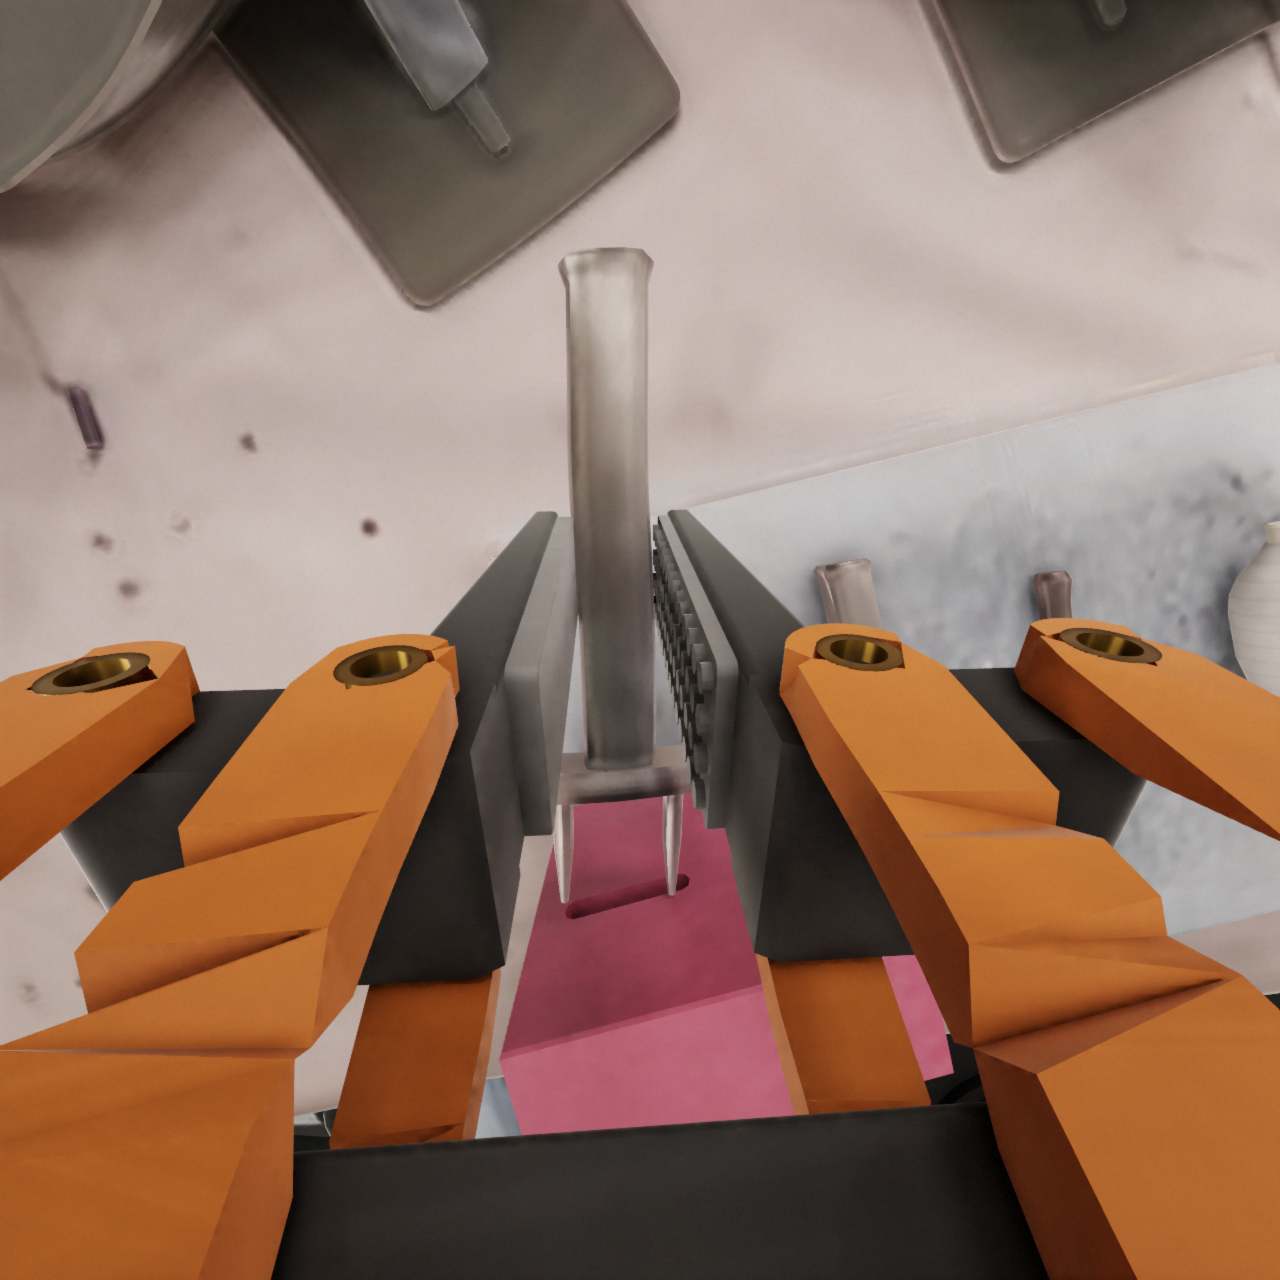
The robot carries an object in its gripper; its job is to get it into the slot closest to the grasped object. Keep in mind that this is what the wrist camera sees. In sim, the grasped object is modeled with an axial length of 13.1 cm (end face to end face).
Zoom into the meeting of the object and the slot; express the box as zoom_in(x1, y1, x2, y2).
zoom_in(290, 460, 990, 1160)
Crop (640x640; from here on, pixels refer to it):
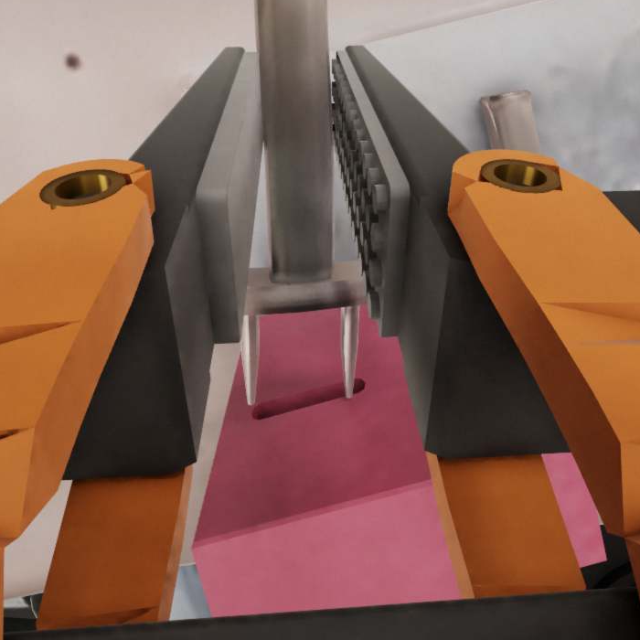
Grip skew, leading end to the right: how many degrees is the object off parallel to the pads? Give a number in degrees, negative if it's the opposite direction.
0
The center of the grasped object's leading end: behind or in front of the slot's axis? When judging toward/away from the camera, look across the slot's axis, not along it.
In front
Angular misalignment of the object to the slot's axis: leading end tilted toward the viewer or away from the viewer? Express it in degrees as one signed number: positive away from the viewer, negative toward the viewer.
7
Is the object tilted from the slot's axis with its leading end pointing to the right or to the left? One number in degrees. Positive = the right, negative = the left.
-12
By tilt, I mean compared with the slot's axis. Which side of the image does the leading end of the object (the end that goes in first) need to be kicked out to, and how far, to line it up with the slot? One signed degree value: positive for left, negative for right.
-12°
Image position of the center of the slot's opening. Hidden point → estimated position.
x=308, y=398
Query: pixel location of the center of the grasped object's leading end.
x=300, y=400
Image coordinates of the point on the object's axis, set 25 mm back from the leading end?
x=297, y=307
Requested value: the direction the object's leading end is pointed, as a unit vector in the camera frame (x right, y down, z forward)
[0.02, 0.98, 0.20]
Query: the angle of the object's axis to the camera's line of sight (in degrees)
54 degrees
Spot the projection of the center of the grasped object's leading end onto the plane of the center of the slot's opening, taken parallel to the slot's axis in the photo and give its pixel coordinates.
x=303, y=411
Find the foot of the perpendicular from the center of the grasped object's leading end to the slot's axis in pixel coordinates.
x=305, y=388
